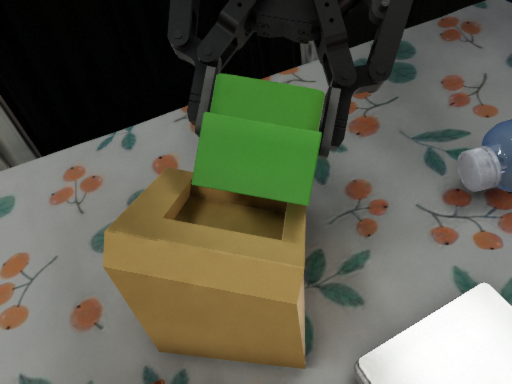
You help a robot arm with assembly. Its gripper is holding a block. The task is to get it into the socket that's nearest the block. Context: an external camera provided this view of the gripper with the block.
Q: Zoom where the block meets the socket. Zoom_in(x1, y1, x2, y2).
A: zoom_in(90, 40, 390, 340)
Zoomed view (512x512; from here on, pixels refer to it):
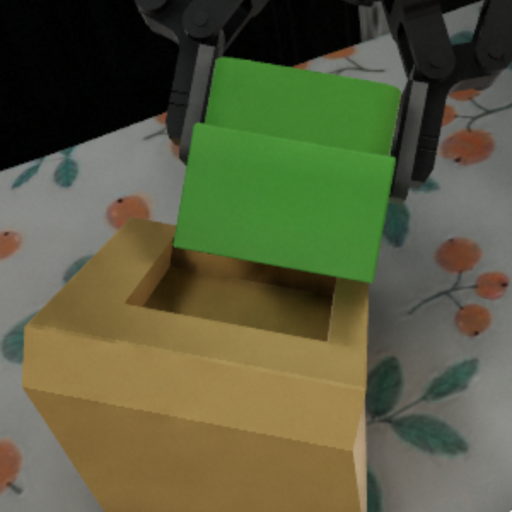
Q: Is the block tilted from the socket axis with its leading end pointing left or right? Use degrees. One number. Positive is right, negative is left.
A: -1
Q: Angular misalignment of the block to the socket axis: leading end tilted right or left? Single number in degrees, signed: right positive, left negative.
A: -1
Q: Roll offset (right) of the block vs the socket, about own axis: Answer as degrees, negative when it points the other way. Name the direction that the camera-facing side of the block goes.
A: -1
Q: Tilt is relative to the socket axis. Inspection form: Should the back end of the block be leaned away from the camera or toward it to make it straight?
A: The back end should be leaned 18° toward the camera.
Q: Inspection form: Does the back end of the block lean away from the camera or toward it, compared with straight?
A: The back end leans 18° away from the camera.
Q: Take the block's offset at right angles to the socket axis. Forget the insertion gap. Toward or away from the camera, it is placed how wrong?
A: Too much toward the camera
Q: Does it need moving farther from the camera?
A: Yes.
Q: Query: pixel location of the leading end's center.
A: [279, 261]
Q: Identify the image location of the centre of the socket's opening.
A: [242, 283]
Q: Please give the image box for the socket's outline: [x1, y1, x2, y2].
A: [123, 237, 338, 342]
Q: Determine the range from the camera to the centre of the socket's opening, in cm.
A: 28.4 cm
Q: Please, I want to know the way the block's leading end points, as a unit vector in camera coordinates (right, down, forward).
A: [-0.18, 0.98, 0.04]
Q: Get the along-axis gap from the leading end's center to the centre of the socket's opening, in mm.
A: 12.6
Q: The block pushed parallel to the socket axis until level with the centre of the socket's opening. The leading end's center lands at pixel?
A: [273, 295]
